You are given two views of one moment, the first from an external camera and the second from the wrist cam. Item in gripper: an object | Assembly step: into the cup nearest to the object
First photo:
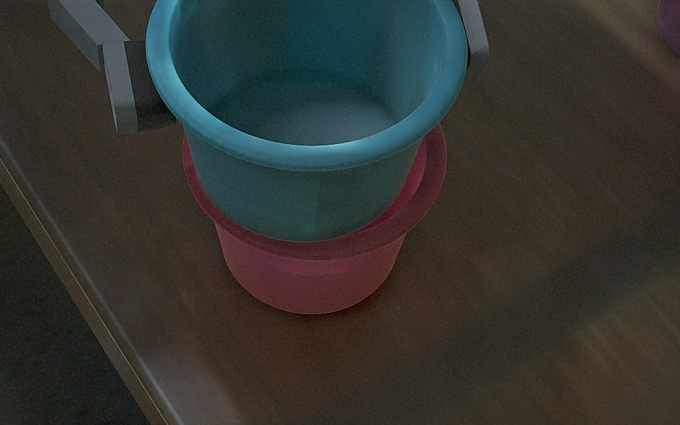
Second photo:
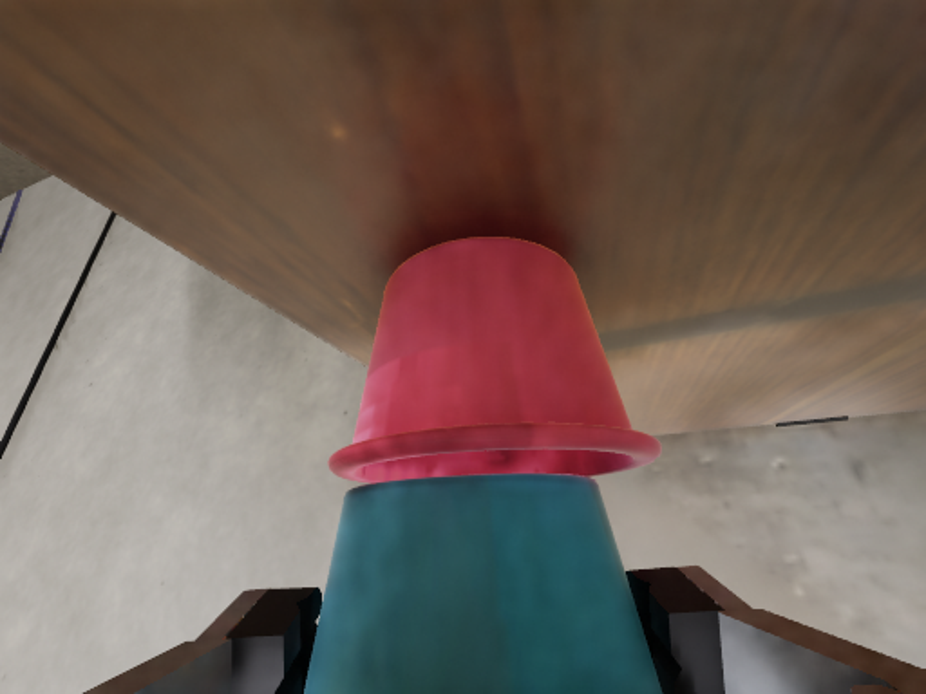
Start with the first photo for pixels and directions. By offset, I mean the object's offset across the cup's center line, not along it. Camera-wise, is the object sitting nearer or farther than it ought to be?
nearer
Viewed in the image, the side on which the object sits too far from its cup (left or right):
Left
